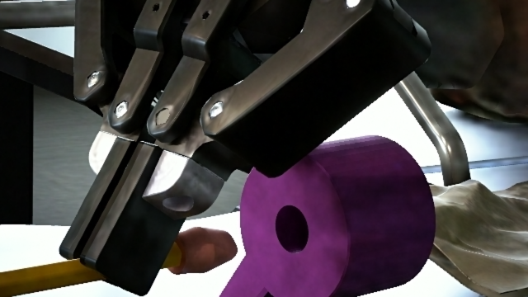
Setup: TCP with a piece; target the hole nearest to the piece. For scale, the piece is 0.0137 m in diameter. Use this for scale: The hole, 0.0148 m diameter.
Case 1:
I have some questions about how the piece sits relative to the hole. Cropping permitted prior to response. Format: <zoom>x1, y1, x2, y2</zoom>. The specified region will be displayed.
<zoom>110, 77, 330, 297</zoom>
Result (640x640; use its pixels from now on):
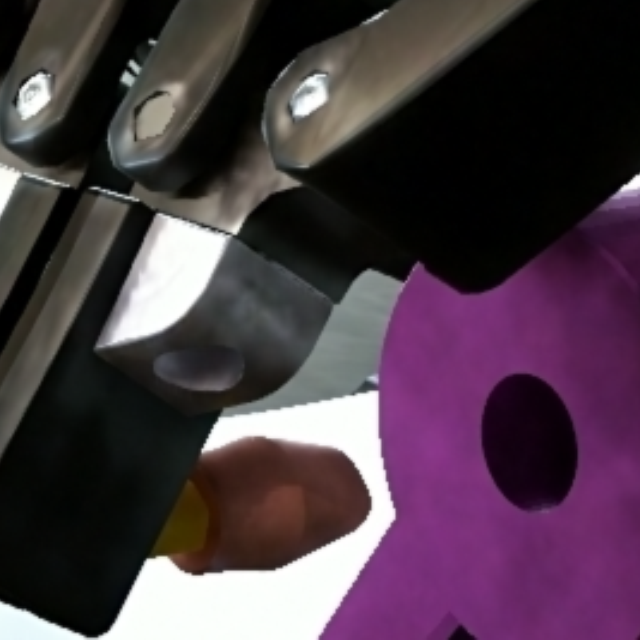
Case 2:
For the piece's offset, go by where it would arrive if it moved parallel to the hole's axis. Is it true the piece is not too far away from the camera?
Yes
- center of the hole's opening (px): (528, 443)
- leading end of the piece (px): (357, 486)
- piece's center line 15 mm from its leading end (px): (242, 506)
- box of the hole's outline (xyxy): [481, 373, 577, 512]
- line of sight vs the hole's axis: 48 degrees
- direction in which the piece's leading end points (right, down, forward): [0.74, -0.10, 0.66]
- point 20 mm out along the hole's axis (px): (384, 472)
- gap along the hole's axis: 25.1 mm
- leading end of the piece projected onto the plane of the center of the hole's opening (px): (539, 448)
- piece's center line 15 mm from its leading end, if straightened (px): (242, 509)
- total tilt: 1 degree
